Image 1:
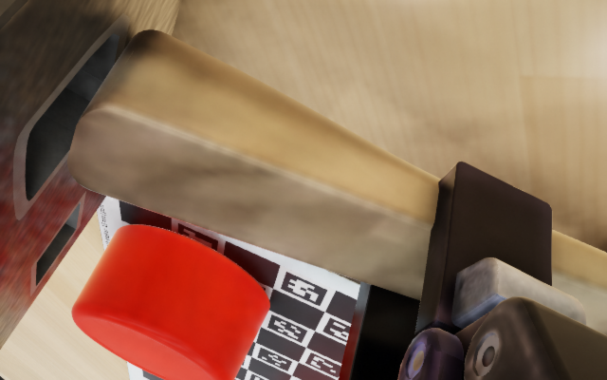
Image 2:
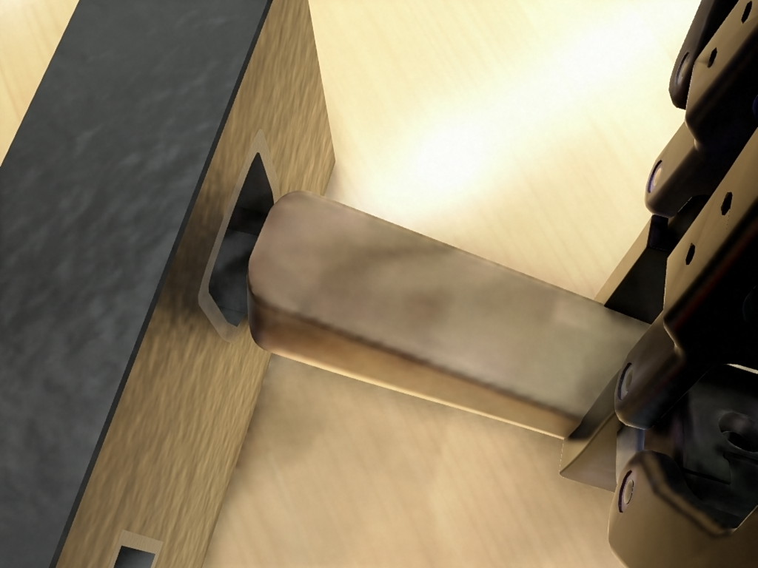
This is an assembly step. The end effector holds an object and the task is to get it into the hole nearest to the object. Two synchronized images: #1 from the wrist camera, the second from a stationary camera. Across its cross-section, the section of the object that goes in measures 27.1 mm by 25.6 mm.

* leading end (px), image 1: (99, 93)
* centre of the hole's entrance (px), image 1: (72, 115)
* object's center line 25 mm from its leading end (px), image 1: (221, 156)
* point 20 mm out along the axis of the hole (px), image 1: (171, 171)
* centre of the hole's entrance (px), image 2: (246, 247)
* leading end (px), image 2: (257, 268)
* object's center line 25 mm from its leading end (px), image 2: (383, 304)
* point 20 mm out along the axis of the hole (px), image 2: (351, 272)
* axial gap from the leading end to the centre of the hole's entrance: 1 mm
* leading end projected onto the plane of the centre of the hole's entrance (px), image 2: (251, 266)
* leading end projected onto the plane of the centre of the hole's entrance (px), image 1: (94, 90)
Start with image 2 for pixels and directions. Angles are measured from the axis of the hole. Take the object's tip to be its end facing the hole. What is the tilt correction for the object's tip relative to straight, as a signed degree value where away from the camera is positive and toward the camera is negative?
+3°
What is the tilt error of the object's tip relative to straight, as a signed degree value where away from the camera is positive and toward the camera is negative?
-3°
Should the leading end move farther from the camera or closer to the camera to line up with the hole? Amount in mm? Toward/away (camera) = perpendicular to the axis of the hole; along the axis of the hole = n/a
7 mm closer
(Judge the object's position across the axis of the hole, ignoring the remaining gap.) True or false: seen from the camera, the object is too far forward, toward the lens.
False
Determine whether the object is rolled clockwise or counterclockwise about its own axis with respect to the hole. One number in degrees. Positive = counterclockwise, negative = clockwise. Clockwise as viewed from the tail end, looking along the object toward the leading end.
-10
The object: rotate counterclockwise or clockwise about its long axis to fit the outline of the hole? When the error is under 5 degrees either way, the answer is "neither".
counterclockwise
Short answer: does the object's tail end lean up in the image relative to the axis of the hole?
no
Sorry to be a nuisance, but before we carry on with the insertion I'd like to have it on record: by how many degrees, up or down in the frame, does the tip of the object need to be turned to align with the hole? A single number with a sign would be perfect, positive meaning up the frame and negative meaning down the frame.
-2°
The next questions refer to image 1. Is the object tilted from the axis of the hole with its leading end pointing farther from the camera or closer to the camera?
closer
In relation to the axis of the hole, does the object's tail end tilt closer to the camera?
no
